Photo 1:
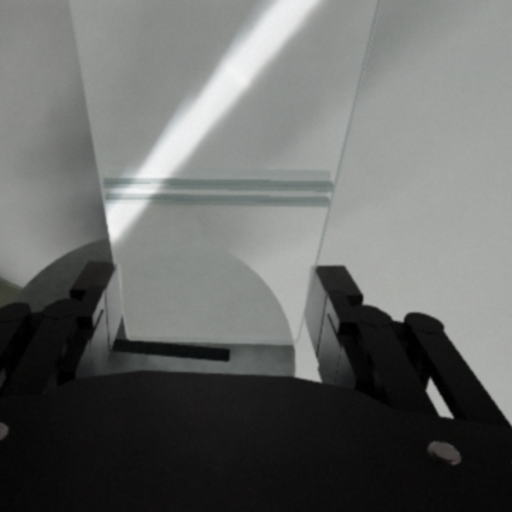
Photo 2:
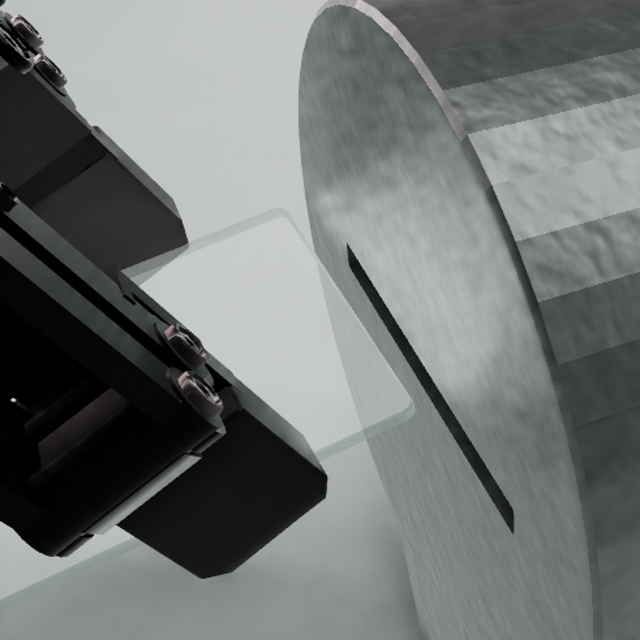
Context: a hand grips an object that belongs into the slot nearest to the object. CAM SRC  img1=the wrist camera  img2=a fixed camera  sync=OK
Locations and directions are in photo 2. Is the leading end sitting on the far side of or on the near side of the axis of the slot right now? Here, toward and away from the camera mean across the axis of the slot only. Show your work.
Photo 2: leading end at (345, 299), slot at (422, 374)
Photo 1: leading end at (211, 341), slot at (141, 347)
Let g be the gap along the axis, d the offset away from photo 2's camera, and s the offset downward in photo 2
s ≈ -12.1 mm
In photo 2 it looks 6.6 mm out along the axis: 0.97 g + 0.25 d + 0.01 s = 6.6
In photo 1 it looks 20.8 mm across the axis (right is positive): 0.92 d - 0.39 s = 20.8
Solving: g = 2.4 mm, d = 17.5 mm
So: far side
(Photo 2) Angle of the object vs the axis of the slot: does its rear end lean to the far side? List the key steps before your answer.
Leading end at (345, 299)
10 mm back along its center line: (275, 330)
If it were straight, that would be at (272, 320)
The difference has a component of 1.2 px to the far side
At about 1.26 px/mm, that's 1.2 / 1.26 = 1.0 mm
Its rear end leans asin(1.0 / 10) = 6° that way, so its leading end points to the near side
So: yes
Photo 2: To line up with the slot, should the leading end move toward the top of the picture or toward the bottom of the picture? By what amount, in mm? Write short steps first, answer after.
Leading end at (345, 299), slot at (422, 374)
Gap along the axis ≈ 2.5 mm
Pushed straight in, it lands at (363, 294)
Its miss has a component of 93.1 px toward the top of the picture
Scale that way ≈ 7.72 px/mm
Offset = 93.1 / 7.72 = 12.1 mm
So: down, 12.1 mm
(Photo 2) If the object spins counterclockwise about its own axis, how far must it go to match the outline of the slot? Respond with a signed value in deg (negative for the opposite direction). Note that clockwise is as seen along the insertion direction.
-4
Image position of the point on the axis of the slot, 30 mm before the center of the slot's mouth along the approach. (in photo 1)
(130, 293)
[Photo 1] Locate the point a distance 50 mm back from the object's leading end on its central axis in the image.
(216, 206)
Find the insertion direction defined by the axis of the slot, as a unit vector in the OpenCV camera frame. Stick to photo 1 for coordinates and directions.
[0.01, 0.57, 0.82]
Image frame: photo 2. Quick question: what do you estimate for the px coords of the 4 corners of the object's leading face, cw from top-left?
(284, 204), (415, 404), (418, 414), (288, 214)
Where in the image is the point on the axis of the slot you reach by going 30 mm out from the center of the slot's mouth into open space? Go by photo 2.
(174, 452)
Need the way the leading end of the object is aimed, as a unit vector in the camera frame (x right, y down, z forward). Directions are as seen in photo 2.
[0.85, -0.41, 0.33]
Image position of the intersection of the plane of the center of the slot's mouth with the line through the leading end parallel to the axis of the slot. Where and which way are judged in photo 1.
(211, 345)
